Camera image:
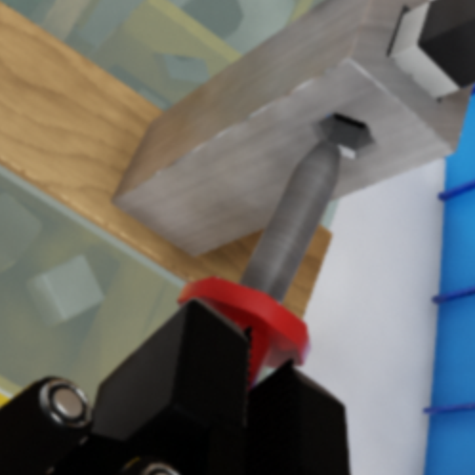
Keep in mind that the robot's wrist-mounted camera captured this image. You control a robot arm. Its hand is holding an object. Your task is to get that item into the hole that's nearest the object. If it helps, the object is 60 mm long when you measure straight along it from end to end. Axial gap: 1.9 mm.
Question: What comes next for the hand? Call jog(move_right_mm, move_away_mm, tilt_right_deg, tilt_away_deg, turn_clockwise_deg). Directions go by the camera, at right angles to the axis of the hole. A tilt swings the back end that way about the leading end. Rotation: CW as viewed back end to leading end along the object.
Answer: jog(1.3, -0.9, 4, -2, 0)

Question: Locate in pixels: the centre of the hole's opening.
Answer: (344, 135)

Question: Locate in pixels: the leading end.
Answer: (330, 146)

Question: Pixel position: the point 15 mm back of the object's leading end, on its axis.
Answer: (287, 235)

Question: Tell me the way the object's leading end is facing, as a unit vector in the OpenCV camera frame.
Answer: [0.43, -0.85, 0.30]

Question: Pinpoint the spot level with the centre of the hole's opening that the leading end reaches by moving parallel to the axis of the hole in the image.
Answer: (334, 136)

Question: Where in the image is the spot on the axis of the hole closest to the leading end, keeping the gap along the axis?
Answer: (340, 146)

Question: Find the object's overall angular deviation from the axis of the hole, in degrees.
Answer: 5
